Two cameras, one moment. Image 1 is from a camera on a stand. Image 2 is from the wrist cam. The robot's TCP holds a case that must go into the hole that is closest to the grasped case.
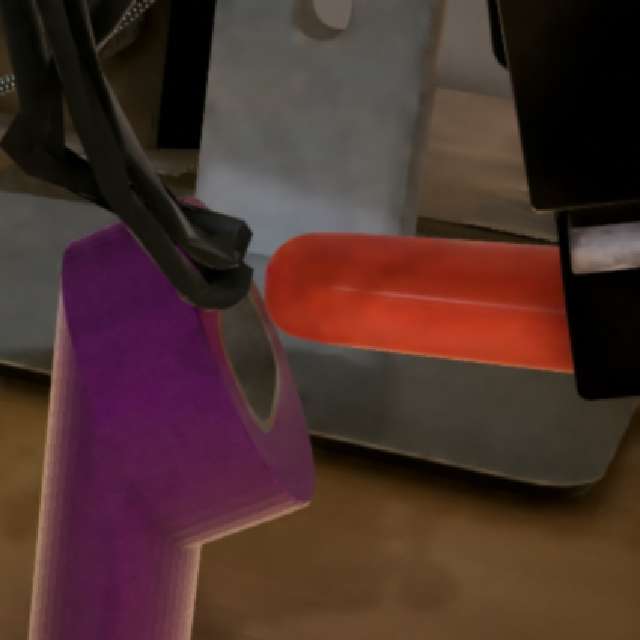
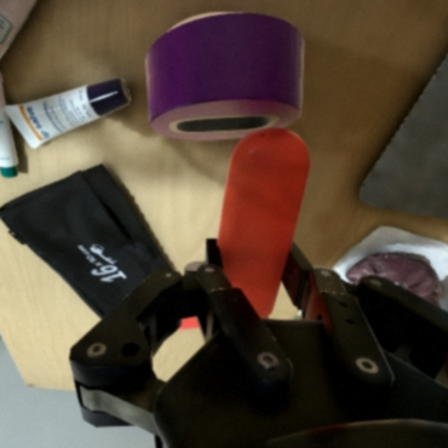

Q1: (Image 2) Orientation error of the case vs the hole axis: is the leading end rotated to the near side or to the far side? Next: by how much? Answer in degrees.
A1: near side, 26°
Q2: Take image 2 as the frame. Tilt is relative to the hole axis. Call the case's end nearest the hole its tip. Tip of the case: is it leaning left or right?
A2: Right.
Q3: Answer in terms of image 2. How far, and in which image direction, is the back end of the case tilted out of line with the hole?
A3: 8° to the left
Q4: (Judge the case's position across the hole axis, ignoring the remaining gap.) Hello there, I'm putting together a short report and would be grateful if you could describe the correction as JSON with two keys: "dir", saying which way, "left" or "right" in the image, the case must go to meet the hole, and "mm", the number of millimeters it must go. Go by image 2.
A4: {"dir": "left", "mm": 22.7}
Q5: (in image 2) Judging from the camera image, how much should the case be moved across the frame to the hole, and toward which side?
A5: 22.7 mm toward the left
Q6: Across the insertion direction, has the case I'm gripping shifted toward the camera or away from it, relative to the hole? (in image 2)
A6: It has shifted toward the camera.
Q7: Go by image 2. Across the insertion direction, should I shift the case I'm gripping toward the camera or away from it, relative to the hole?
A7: I should shift it away from the camera.
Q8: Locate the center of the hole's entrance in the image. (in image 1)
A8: (249, 348)
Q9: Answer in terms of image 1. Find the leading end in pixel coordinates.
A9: (265, 280)
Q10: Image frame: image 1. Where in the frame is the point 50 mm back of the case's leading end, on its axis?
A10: (512, 303)
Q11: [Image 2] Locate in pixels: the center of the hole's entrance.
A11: (222, 125)
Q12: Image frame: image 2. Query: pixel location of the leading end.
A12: (275, 129)
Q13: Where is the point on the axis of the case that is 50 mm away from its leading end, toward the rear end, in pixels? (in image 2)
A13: (256, 227)
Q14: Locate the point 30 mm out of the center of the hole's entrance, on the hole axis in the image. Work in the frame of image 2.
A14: (223, 192)
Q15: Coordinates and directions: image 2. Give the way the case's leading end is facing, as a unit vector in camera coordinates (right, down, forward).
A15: [0.01, -0.79, -0.61]
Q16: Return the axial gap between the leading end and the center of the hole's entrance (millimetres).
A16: 4.3 mm
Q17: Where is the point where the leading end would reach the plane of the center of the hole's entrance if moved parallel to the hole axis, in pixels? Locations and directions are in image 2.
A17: (275, 118)
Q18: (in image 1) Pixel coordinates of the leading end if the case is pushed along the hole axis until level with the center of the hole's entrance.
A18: (246, 287)
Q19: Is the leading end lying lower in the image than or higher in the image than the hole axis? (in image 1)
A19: higher
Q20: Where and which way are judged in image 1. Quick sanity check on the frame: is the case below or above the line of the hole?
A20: Above
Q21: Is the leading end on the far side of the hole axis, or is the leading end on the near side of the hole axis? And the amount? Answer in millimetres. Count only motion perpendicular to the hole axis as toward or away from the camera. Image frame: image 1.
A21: far side, 19.7 mm
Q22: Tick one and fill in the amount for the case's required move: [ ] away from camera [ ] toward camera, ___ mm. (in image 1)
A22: Toward camera, 19.7 mm
